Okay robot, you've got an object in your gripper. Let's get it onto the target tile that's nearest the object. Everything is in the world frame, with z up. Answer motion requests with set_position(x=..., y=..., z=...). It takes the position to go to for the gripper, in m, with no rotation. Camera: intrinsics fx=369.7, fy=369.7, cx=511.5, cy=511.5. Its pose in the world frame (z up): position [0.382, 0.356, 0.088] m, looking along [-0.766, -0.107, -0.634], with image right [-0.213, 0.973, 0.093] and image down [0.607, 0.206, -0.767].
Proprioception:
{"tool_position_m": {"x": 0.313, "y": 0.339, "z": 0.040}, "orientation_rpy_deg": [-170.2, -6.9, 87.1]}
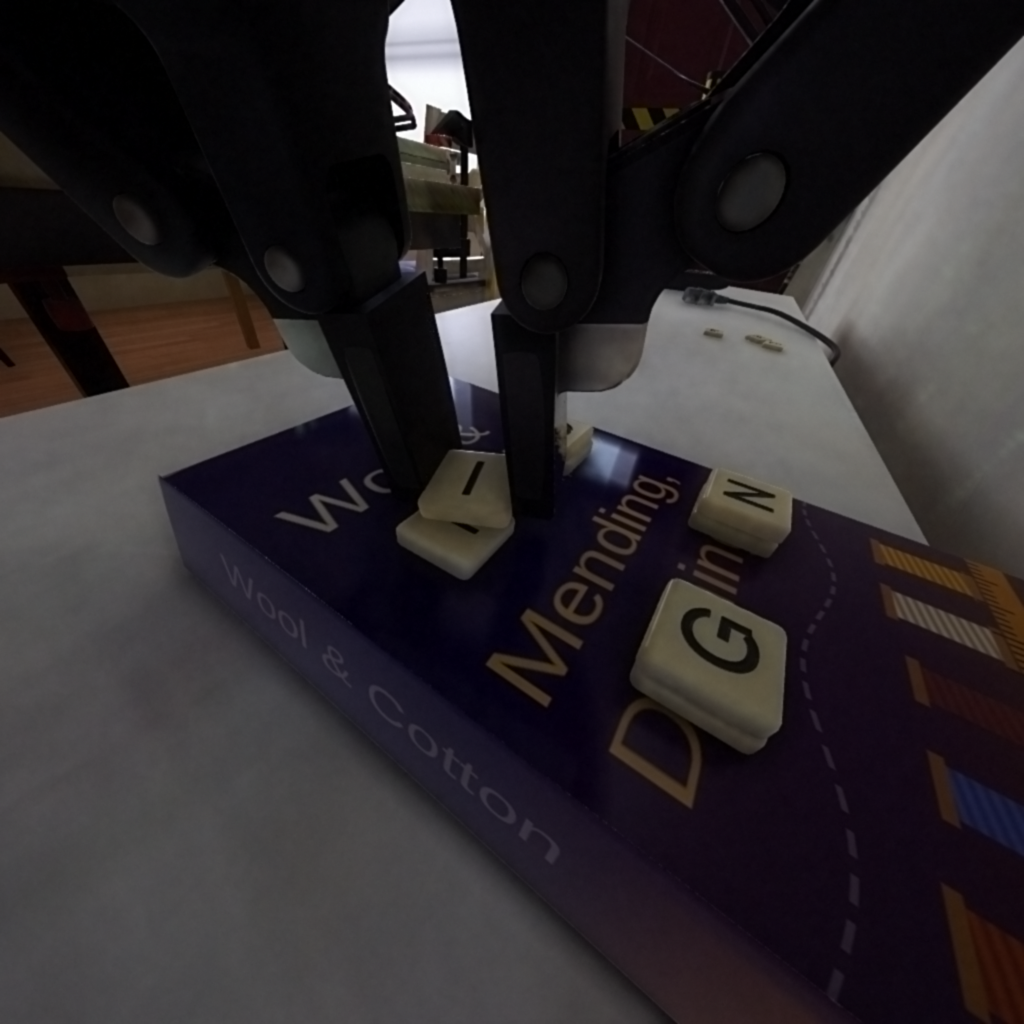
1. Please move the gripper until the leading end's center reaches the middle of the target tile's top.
set_position(x=0.319, y=0.337, z=0.036)
